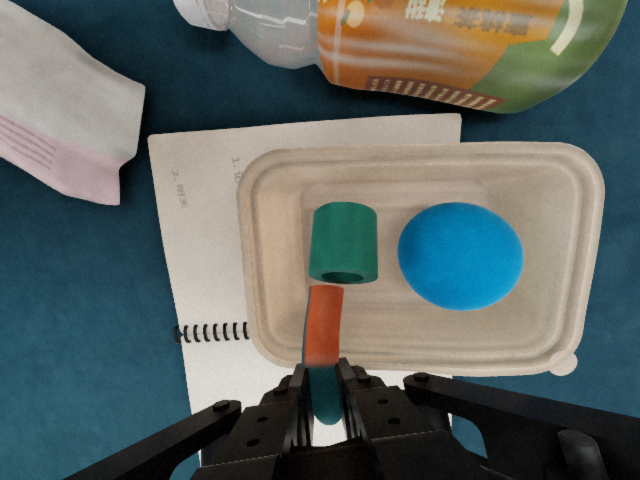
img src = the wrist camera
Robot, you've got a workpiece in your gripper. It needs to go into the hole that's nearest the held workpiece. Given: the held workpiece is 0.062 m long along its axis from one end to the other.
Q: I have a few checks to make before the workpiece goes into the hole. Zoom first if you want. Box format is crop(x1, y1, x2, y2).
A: crop(210, 240, 430, 460)
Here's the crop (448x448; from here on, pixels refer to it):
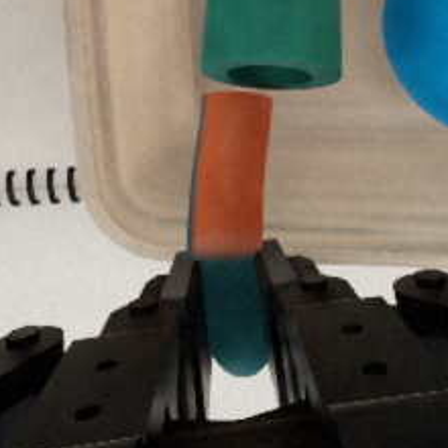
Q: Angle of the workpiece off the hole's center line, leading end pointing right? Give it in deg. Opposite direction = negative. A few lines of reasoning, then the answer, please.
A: Leading end at (237, 96)
50 mm back along its center line: (227, 314)
If it were straight, that would be at (224, 315)
The difference has a component of 3.0 px right
At about 4.34 px/mm, that's 3.0 / 4.34 = 0.7 mm
Its back end leans asin(0.7 / 50) = 1° that way, so its leading end points left
Answer: -1
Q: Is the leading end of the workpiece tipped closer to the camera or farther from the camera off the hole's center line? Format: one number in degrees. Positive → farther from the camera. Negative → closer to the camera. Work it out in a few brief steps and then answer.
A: If it were straight, the workpiece would be seen about 80° from end-on
It's seen about 81° from end-on
Its back end leans 81 - 80 = 1° farther from the camera, so its leading end points closer to the camera
Answer: -1
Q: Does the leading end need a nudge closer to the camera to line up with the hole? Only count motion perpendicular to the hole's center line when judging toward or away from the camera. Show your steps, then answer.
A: Leading end at (237, 96), hole at (269, 76)
Gap along the axis ≈ 3.3 mm
Pushed straight in, it lands at (238, 84)
Its miss has a component of 10.6 px farther from the camera
Scale that way ≈ 0.82 px/mm
Offset = 10.6 / 0.82 = 12.9 mm
Answer: Yes
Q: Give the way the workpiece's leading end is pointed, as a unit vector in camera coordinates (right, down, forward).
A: [0.06, -0.94, 0.34]
